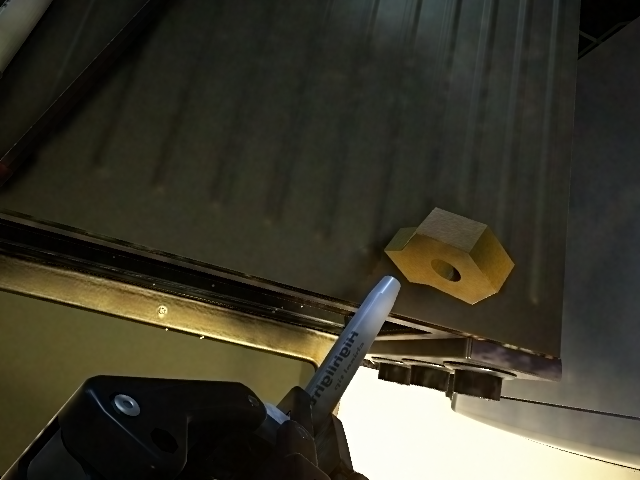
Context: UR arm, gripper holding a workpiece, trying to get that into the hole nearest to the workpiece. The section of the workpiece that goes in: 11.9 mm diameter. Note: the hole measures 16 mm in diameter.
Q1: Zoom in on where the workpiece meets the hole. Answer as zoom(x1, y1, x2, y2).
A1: zoom(320, 150, 500, 330)
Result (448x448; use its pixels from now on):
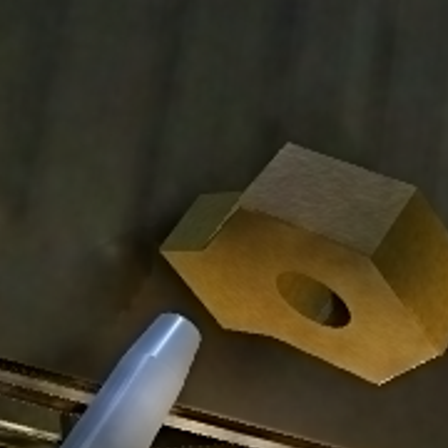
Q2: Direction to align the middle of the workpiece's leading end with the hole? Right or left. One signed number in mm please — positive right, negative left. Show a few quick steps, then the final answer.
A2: Leading end at [179, 329], hole at [312, 300]
Gap along the axis ≈ 19.8 mm
Pushed straight in, it lands at [233, 254]
Its miss has a component of 90.4 px left
Scale that way ≈ 5.21 px/mm
Offset = 90.4 / 5.21 = 17.4 mm
Final answer: 17.4
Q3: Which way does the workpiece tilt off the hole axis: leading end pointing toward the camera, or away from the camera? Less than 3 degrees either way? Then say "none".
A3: Away
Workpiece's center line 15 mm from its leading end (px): [143, 386]
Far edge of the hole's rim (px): [300, 314]
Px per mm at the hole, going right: 5.3
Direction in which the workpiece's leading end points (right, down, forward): [0.53, -0.66, 0.53]
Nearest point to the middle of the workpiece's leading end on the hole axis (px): [259, 378]
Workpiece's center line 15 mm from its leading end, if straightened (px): [136, 388]
